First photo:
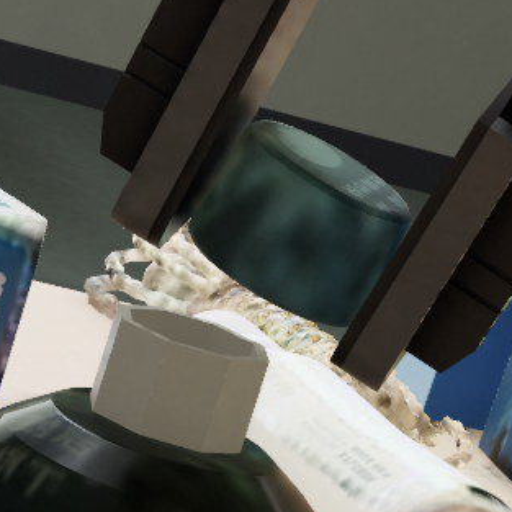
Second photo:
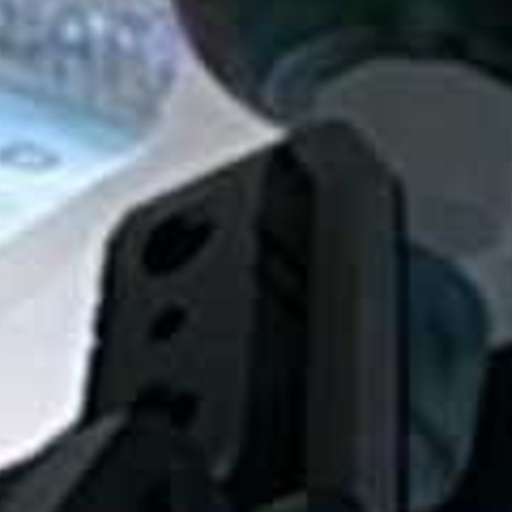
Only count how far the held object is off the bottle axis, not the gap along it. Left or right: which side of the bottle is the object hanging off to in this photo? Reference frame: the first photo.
right
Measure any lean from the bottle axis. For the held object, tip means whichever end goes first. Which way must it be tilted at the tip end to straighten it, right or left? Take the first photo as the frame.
right
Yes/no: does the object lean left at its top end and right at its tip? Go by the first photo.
no
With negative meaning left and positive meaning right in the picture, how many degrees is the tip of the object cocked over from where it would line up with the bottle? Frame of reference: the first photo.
-12°
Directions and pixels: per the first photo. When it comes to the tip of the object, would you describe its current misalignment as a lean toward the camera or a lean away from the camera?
Away
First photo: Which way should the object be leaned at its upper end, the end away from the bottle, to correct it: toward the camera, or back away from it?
Back away from it
